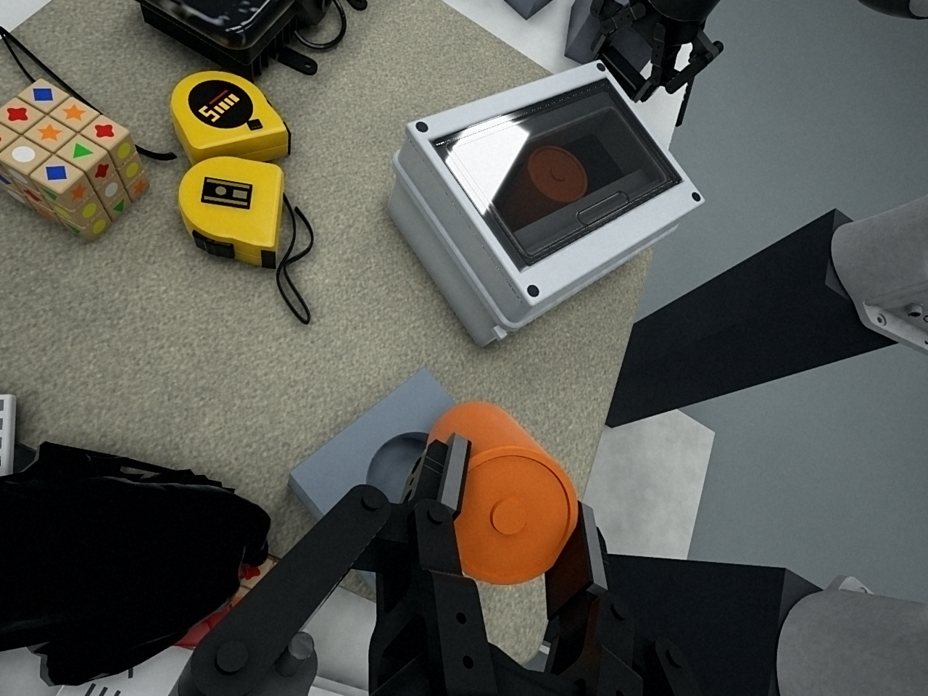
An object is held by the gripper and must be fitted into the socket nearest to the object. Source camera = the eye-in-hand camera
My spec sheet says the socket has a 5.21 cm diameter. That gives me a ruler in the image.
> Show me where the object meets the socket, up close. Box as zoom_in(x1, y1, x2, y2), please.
zoom_in(280, 280, 620, 620)
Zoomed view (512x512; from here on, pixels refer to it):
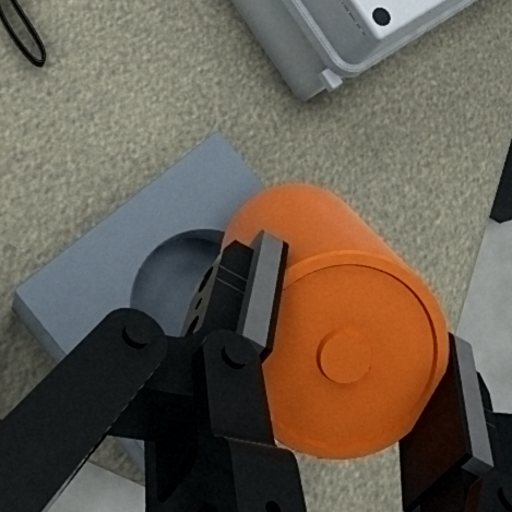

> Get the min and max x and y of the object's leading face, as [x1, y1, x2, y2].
[220, 183, 366, 328]

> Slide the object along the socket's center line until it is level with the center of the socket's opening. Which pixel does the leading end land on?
(263, 268)

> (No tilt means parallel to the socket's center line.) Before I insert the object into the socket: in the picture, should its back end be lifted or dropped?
Lifted

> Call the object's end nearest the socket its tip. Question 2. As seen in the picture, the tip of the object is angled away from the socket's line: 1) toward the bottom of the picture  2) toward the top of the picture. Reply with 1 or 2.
2

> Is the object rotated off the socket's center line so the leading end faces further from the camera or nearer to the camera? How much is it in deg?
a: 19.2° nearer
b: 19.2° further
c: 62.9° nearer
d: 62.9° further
b

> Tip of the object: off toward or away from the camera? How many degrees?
Away, 19.2°

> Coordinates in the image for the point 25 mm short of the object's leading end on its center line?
(306, 280)

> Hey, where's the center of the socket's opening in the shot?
(205, 304)

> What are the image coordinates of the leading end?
(294, 256)

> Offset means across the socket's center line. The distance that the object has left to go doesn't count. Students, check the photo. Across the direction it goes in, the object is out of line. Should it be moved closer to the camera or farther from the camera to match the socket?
Closer

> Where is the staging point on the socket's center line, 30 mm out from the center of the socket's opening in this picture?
(228, 296)

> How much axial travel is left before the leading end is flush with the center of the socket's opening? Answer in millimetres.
Hard to tell when looking along the axis: roughly 19 to 48 mm. A look from the side would help.

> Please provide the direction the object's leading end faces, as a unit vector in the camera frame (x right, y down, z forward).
[-0.12, -0.08, 0.99]
